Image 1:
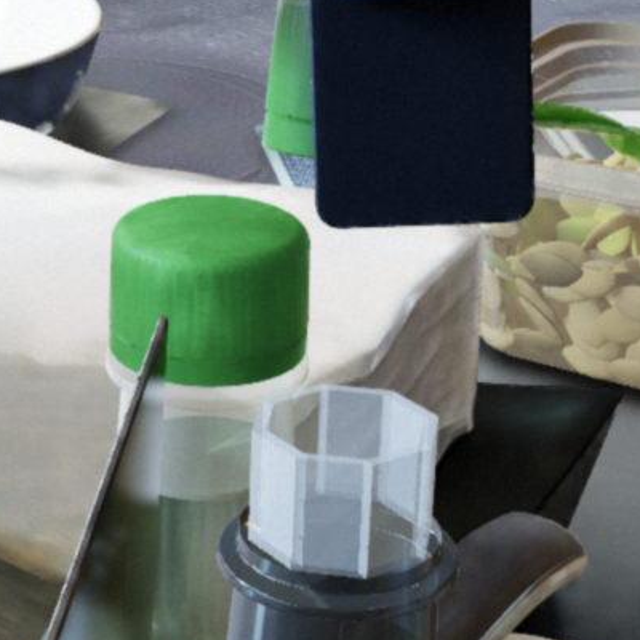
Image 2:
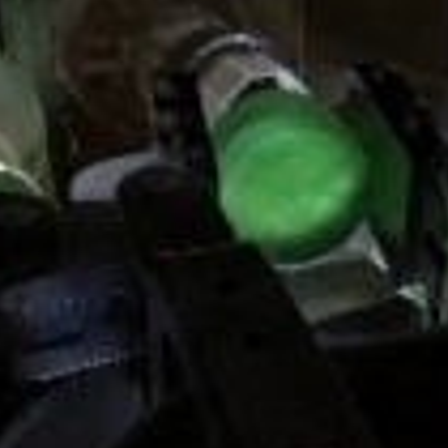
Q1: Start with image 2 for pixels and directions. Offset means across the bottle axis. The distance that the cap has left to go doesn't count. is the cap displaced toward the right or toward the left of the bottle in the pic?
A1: toward the left
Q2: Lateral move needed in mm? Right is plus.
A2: 10.2 mm
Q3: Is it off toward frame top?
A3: Yes
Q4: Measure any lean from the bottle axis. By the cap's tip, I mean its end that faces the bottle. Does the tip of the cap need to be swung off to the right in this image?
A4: No.
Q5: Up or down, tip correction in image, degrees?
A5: Up 2°
